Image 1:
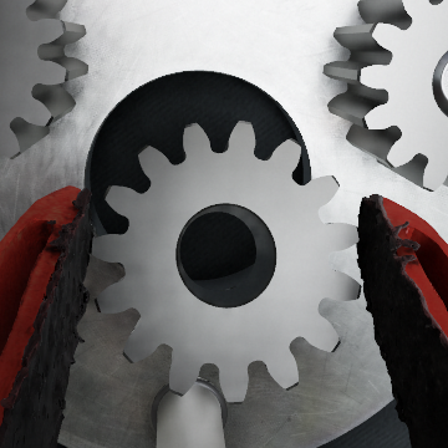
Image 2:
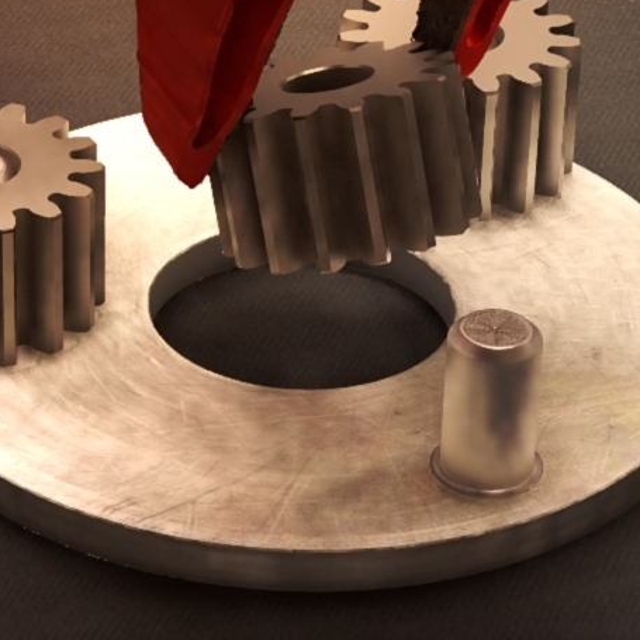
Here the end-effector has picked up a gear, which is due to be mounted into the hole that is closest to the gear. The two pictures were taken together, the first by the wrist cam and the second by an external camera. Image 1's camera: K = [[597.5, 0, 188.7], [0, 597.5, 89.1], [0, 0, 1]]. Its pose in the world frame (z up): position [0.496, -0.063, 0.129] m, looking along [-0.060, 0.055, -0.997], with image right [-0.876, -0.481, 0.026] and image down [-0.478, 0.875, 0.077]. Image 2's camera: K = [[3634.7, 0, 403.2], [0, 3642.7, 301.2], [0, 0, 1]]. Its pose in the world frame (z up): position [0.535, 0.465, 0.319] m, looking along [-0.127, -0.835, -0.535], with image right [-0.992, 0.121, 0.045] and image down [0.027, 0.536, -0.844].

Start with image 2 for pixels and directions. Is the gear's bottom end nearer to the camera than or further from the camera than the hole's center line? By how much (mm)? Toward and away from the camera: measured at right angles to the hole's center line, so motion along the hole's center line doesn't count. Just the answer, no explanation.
Nearer, 6 mm
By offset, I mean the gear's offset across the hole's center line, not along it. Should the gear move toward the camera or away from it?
away
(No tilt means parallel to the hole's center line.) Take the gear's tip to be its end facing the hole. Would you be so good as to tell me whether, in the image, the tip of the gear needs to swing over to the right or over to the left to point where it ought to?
It needs to swing 12° over to the left.
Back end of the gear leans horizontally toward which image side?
Left
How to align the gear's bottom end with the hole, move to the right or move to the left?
Left
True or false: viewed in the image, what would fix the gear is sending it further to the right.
False
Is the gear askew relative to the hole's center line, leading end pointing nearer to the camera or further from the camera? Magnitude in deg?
Nearer, 14 degrees
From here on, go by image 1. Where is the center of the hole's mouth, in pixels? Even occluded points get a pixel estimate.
(198, 184)
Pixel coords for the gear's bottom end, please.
(217, 250)
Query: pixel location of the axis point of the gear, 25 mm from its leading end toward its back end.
(225, 254)
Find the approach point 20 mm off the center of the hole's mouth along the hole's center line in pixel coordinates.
(202, 208)
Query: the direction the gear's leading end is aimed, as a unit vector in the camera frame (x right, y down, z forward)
[0.00, 0.24, 0.97]
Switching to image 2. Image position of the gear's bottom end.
(352, 230)
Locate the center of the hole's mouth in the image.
(302, 303)
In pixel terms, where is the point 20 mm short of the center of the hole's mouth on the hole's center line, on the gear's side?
(305, 199)
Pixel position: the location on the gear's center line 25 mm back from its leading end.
(327, 82)
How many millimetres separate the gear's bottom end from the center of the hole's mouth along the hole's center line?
18 mm
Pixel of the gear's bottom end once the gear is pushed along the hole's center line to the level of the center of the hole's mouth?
(348, 323)
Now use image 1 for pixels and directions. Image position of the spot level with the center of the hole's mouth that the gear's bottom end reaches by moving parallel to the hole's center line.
(212, 223)
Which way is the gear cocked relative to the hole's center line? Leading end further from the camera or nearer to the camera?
Further
